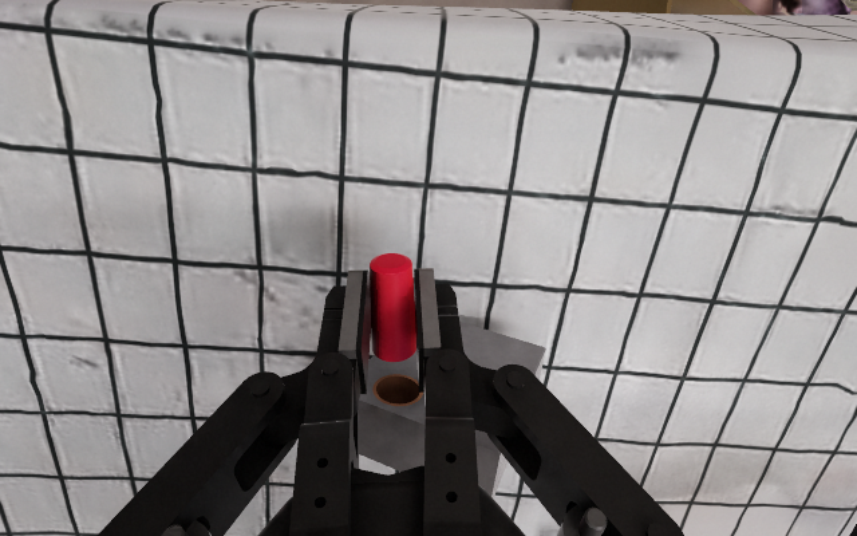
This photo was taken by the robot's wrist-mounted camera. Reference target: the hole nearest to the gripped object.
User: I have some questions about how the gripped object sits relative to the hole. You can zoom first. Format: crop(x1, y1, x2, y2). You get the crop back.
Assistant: crop(250, 200, 510, 460)
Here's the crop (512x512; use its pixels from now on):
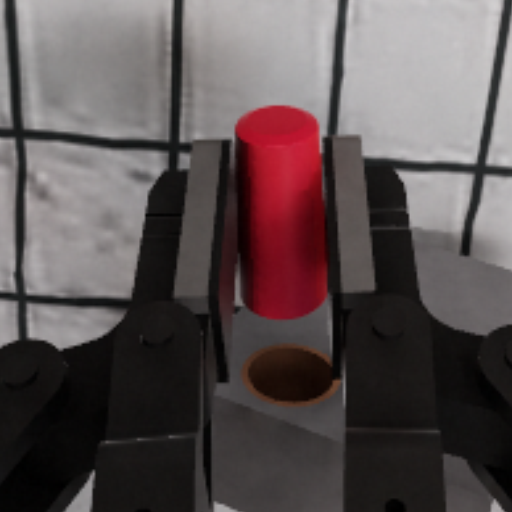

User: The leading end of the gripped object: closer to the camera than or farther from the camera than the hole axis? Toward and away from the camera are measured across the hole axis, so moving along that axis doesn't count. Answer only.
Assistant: Closer

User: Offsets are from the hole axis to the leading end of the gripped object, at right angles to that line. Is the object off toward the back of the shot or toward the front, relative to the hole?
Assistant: Toward the front

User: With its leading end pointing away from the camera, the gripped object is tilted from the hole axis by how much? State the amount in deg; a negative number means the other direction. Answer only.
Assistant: 6

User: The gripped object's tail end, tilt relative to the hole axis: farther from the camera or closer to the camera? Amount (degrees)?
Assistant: 6° closer

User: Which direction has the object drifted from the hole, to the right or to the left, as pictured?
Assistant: It has drifted to the left.

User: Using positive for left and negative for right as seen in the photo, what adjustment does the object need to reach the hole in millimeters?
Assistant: -3 mm

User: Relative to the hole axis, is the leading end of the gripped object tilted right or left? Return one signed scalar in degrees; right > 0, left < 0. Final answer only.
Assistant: 5

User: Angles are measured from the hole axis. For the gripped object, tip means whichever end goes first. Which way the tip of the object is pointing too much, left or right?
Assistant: It points too much to the right.
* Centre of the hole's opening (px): [291, 374]
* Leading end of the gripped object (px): [284, 292]
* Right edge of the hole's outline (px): [334, 377]
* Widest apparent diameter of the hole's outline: 86 px
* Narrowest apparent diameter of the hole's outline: 54 px
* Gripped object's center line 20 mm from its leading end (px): [280, 203]
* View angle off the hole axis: 52°
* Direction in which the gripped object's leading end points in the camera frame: [0.00, 0.86, 0.52]
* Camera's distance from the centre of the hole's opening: 21.1 cm
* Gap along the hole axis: 23 mm
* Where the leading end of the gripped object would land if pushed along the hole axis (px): [275, 391]
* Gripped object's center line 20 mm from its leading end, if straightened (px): [291, 197]
